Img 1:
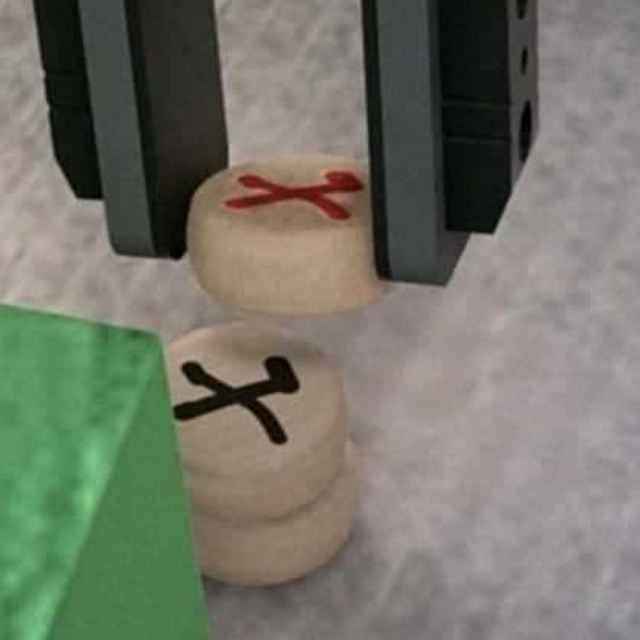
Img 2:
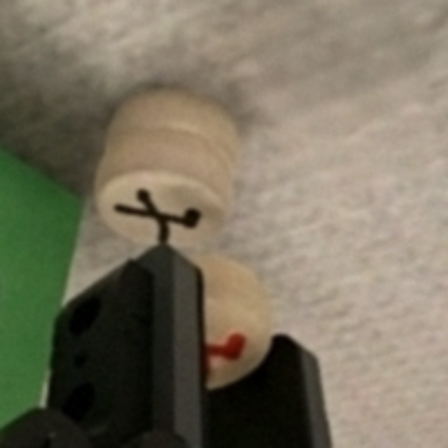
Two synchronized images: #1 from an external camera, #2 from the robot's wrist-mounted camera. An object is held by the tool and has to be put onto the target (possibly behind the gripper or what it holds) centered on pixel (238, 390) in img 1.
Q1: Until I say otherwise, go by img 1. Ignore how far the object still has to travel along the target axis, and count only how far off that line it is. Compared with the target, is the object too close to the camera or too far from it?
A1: Too far
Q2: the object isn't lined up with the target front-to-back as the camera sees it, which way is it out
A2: back, away from the camera
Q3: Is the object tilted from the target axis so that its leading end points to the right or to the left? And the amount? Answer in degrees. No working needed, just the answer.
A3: 1° left
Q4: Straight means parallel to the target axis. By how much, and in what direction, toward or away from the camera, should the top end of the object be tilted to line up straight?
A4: 20° toward the camera
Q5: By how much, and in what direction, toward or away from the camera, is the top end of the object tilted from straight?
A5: 20° away from the camera
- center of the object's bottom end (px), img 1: (301, 275)
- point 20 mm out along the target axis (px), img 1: (226, 266)
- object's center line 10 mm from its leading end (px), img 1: (298, 191)
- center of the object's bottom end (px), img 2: (195, 303)
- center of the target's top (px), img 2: (160, 214)
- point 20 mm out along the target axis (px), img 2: (146, 312)
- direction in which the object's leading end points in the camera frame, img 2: [-0.07, -0.71, 0.70]
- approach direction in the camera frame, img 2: [0.12, -0.89, 0.45]
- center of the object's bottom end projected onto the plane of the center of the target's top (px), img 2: (204, 225)
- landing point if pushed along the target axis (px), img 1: (308, 375)
